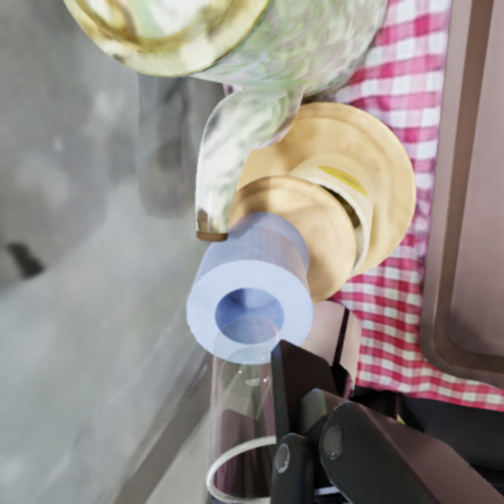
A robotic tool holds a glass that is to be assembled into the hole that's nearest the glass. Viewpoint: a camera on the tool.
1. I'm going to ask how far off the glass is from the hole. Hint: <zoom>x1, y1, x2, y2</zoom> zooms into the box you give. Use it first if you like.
<zoom>140, 224, 420, 504</zoom>
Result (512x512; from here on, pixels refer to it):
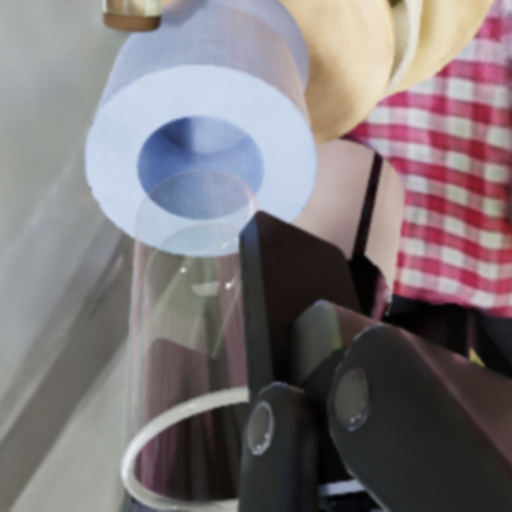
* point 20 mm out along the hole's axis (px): x=197, y=219
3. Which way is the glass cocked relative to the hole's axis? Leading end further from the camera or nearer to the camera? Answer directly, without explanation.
nearer
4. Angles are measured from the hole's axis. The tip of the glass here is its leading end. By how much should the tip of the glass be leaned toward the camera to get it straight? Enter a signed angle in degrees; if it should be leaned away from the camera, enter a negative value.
-5°
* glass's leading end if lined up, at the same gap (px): x=197, y=219
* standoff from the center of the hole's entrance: 20.2 mm
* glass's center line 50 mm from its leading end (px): x=232, y=422
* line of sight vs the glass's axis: 47°
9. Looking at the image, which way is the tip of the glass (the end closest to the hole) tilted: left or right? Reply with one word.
left
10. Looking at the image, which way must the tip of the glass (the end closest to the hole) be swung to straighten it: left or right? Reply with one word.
right
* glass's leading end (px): x=196, y=211
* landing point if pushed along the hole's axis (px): x=199, y=162
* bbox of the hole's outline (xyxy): [137, 116, 264, 219]
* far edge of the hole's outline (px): x=197, y=220
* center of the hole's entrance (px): x=200, y=170
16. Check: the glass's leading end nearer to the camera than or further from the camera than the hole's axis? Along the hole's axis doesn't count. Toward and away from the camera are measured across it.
nearer
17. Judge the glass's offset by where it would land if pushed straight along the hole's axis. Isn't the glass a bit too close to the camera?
Yes
